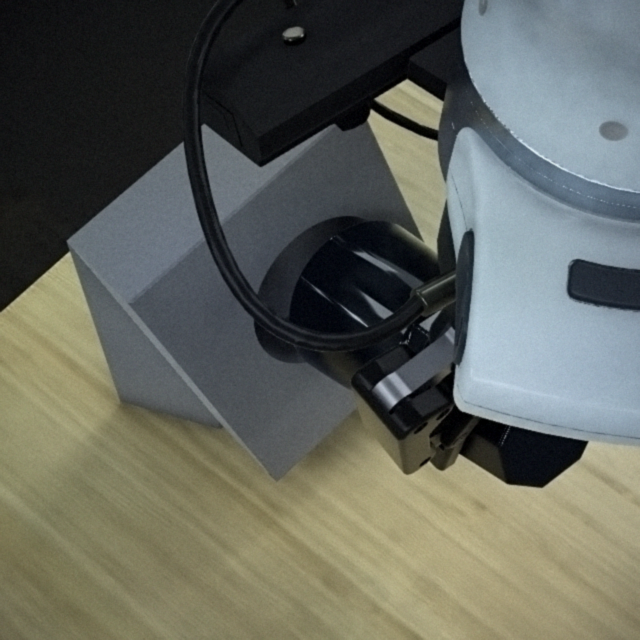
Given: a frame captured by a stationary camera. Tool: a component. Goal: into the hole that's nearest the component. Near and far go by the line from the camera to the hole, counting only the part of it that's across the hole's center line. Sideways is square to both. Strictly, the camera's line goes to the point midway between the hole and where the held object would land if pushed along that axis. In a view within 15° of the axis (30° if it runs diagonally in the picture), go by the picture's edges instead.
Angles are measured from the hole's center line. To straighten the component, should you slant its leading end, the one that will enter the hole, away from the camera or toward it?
toward

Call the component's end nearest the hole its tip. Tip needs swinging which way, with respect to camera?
Toward the camera.

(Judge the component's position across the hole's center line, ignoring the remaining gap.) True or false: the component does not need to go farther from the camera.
True

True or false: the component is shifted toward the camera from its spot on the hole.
False

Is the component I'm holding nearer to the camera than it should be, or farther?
It's farther than it should be.

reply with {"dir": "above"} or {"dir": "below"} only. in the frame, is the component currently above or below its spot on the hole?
{"dir": "above"}

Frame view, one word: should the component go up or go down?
down

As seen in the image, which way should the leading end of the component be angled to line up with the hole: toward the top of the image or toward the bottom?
top
